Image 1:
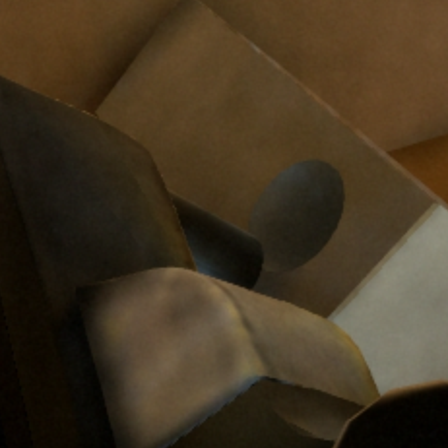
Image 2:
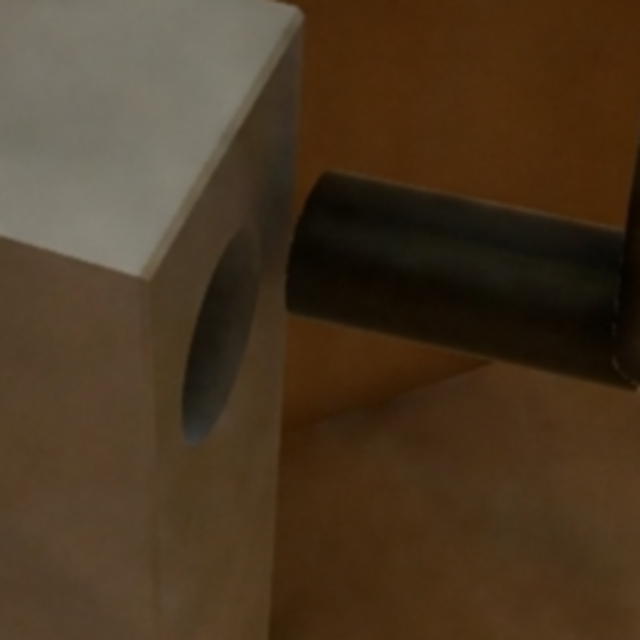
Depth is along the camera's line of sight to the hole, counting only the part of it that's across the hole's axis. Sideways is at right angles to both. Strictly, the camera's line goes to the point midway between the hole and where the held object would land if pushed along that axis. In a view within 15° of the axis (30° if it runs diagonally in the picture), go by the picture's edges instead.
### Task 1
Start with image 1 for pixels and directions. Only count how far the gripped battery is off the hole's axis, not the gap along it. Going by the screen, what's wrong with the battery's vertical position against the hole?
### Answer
It's low
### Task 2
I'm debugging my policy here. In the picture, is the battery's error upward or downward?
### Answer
Downward
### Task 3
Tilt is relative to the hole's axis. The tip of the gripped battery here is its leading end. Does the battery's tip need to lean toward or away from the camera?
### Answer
It needs to lean toward the camera.
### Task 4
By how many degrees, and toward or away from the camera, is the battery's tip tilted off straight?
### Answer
3.9 degrees, away from the camera.
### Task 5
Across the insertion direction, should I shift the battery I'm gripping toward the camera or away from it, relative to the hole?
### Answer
I should shift it toward the camera.
